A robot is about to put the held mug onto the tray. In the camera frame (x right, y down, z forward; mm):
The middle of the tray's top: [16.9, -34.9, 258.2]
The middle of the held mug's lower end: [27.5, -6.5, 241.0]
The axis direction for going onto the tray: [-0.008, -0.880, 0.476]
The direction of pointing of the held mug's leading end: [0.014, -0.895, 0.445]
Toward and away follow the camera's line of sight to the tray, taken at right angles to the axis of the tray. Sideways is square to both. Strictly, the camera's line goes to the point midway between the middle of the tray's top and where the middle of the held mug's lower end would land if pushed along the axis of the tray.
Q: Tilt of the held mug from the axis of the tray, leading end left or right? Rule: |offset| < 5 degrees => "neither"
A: neither
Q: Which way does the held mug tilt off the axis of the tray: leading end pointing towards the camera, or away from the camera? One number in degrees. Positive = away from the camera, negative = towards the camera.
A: -2
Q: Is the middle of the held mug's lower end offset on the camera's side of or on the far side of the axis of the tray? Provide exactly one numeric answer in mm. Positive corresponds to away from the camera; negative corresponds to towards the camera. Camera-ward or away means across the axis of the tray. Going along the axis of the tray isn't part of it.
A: -0.5
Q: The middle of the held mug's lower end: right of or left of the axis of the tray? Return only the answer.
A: Right
